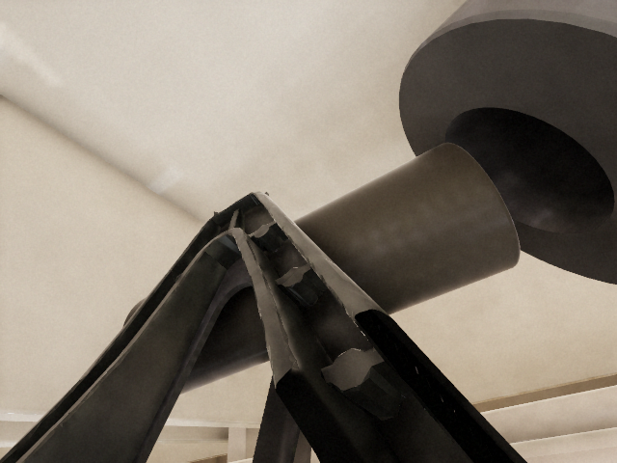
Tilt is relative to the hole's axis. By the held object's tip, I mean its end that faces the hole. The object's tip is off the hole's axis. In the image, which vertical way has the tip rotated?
Down

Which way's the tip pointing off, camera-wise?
Toward the camera.

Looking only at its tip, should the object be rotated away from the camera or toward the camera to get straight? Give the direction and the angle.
Away from the camera, 7°

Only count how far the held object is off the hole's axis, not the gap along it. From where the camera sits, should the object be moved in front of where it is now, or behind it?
in front

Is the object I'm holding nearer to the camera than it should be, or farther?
It's farther than it should be.
